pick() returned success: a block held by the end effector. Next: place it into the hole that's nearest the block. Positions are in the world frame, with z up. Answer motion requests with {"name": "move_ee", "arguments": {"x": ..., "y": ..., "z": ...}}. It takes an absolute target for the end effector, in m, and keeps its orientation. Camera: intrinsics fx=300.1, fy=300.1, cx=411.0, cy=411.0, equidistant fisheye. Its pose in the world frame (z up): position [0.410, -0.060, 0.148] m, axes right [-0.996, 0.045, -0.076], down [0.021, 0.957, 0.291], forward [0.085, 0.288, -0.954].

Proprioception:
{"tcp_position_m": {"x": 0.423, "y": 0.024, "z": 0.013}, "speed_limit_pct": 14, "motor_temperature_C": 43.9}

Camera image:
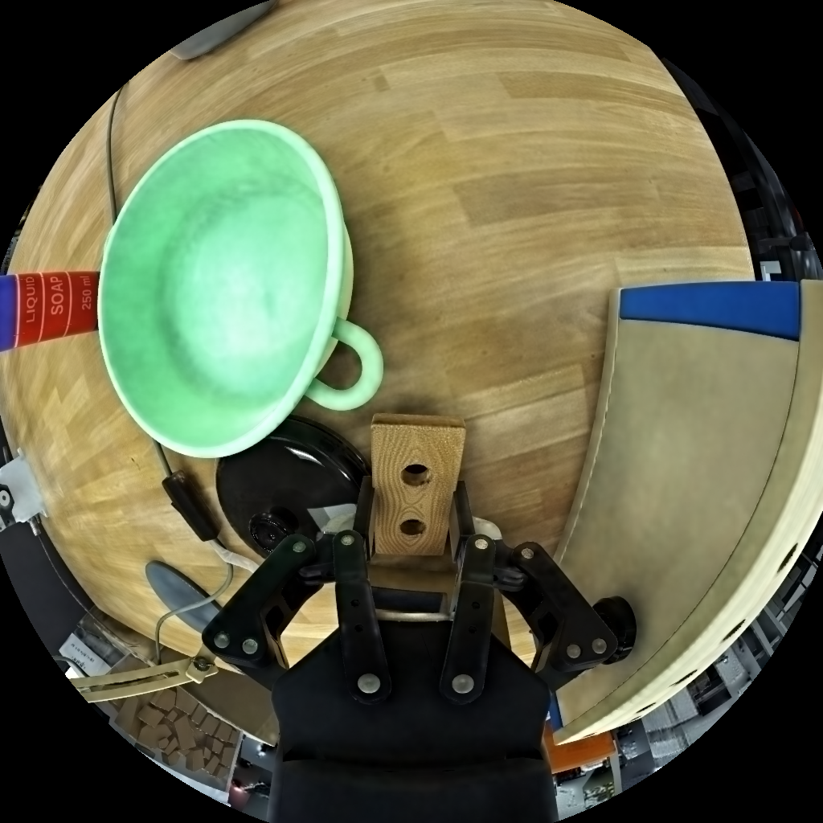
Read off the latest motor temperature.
43.9 C
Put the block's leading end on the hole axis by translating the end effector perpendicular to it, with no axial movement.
{"name": "move_ee", "arguments": {"x": 0.422, "y": 0.024, "z": 0.031}}
